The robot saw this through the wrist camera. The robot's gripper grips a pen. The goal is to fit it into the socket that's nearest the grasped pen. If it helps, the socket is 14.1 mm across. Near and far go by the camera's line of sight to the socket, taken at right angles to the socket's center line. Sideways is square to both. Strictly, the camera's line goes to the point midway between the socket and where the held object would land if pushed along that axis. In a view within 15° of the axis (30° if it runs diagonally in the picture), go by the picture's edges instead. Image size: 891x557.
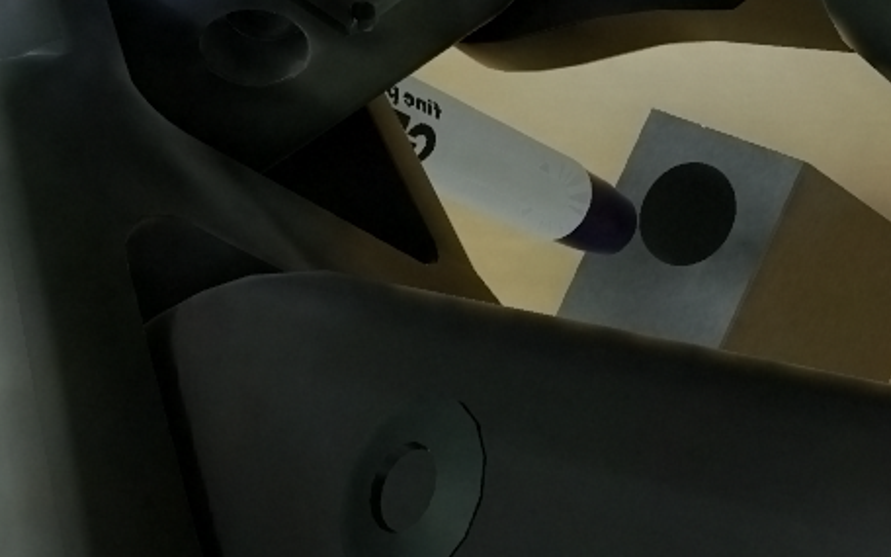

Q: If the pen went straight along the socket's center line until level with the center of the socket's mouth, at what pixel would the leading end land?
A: [653, 247]

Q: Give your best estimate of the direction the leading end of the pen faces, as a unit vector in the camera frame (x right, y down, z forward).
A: [0.63, 0.30, 0.71]

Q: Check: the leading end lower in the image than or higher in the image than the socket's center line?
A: Lower

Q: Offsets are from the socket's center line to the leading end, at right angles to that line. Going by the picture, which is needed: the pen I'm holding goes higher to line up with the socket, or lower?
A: higher

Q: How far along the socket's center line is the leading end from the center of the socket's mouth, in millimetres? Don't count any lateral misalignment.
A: 9.4 mm

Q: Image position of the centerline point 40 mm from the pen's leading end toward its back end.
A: [425, 134]

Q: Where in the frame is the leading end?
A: [617, 228]

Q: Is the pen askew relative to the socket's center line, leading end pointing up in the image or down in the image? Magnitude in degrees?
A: Up, 1°

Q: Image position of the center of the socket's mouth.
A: [686, 213]

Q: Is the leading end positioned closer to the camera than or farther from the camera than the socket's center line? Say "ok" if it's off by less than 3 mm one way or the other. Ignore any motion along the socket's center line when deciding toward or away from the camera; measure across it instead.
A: ok

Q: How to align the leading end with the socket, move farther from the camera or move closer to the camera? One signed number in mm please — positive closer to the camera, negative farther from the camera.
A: 1.9
